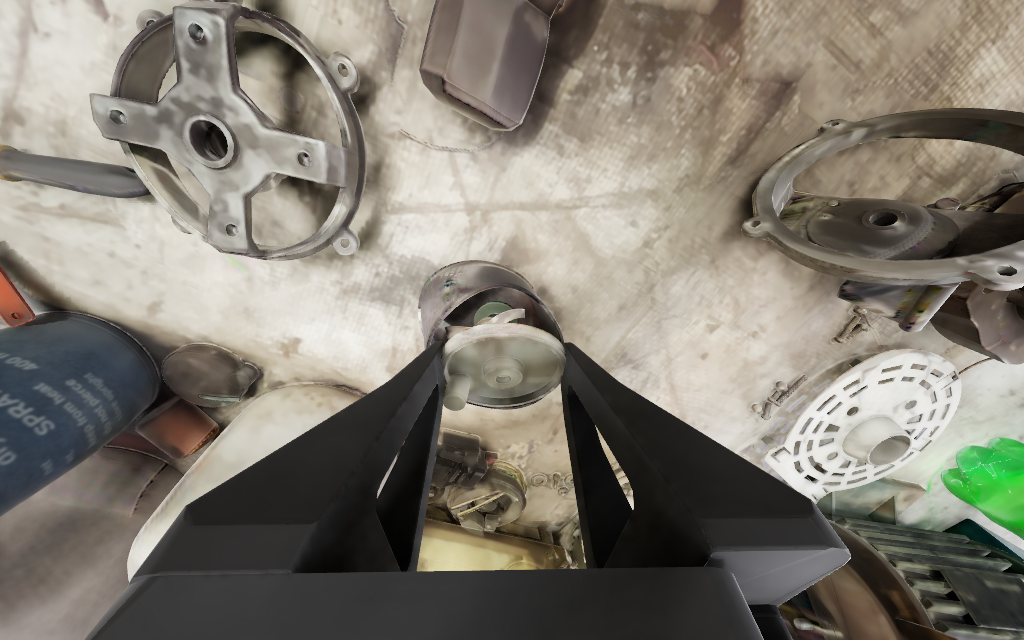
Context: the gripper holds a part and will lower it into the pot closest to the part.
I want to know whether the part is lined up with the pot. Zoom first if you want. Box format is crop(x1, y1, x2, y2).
crop(300, 160, 650, 510)
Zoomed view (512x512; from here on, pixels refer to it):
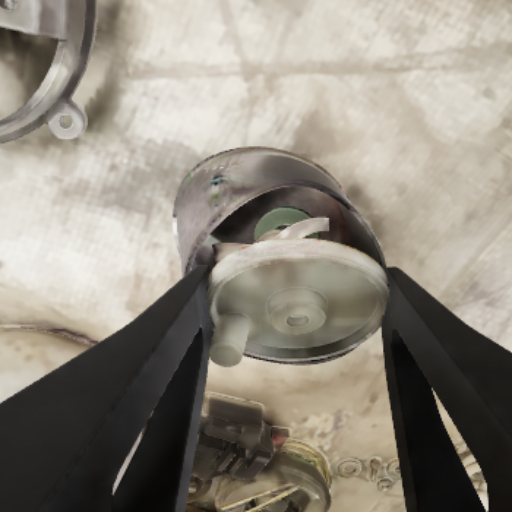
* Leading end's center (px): x=297, y=294
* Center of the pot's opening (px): x=291, y=284
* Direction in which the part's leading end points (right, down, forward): [-0.04, -0.72, 0.69]
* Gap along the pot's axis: 40.1 mm
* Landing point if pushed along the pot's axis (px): x=291, y=222
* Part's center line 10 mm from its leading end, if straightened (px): x=299, y=320
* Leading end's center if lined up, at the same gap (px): x=297, y=368

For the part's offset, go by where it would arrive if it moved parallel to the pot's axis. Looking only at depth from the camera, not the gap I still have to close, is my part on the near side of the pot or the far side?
It's on the near side.

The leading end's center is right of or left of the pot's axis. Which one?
Right

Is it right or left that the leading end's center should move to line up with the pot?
Left

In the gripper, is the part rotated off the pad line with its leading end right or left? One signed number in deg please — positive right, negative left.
-1

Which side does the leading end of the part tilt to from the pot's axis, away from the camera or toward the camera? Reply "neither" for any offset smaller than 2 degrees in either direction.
Toward

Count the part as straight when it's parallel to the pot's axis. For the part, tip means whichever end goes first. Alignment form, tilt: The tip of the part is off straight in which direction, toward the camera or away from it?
The tip is off straight by 18° toward the camera.

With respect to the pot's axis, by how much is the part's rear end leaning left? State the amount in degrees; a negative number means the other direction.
2
